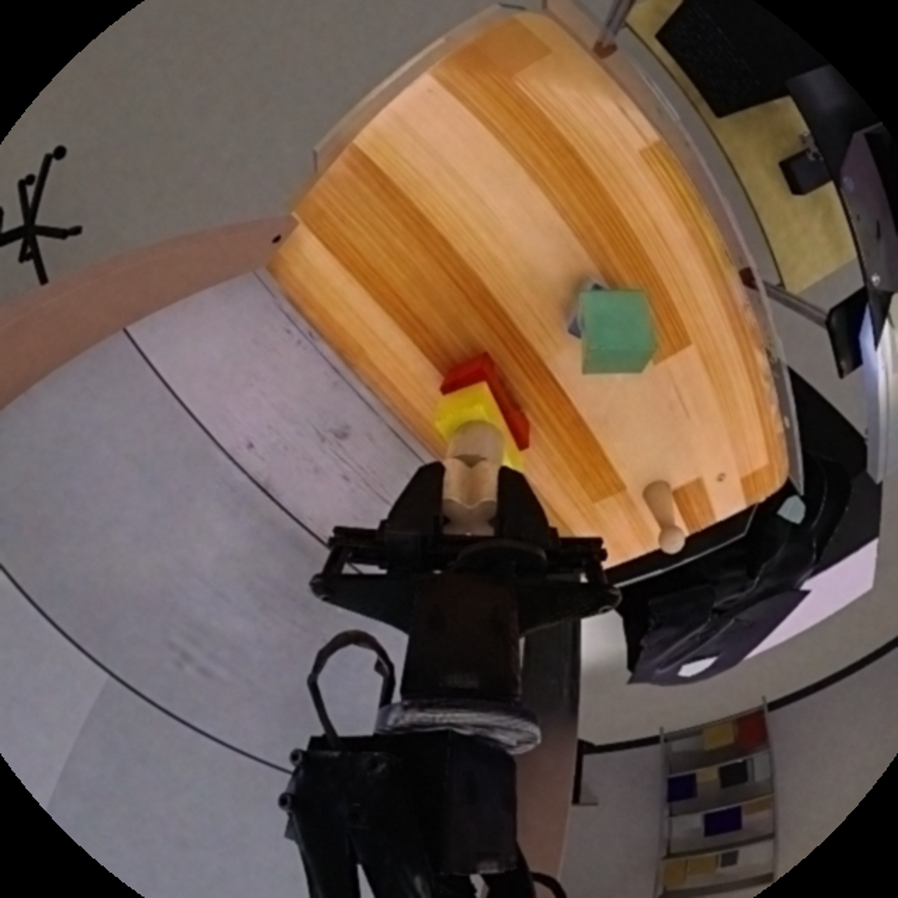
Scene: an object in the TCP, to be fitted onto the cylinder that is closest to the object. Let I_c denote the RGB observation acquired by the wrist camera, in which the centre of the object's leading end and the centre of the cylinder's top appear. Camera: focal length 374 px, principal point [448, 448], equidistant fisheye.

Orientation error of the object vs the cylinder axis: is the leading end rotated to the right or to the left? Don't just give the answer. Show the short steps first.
Leading end at [470, 481]
20 mm back along its center line: [469, 512]
If it were straight, that would be at [463, 511]
The difference has a component of 5.7 px to the right
At about 2.39 px/mm, that's 5.7 / 2.39 = 2.4 mm
Its back end leans asin(2.4 / 20) = 7° that way, so its leading end points to the left
Answer: left
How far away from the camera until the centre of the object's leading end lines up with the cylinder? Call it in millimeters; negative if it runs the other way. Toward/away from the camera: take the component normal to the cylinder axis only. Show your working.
Leading end at [470, 481], cylinder at [470, 477]
Gap along the axis ≈ 4.1 mm
Pushed straight on, it lands at [471, 475]
Its miss has a component of 2.7 px nearer to the camera
Scale that way ≈ 1.62 px/mm
Offset = 2.7 / 1.62 = 1.7 mm
Answer: 1.7
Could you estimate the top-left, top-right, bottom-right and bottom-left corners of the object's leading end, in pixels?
[441, 457], [500, 459], [496, 502], [442, 500]
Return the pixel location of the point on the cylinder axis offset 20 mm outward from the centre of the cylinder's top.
[464, 507]
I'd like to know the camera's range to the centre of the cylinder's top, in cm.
17.6 cm
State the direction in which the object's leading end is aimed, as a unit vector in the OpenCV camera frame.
[0.07, -0.60, 0.80]
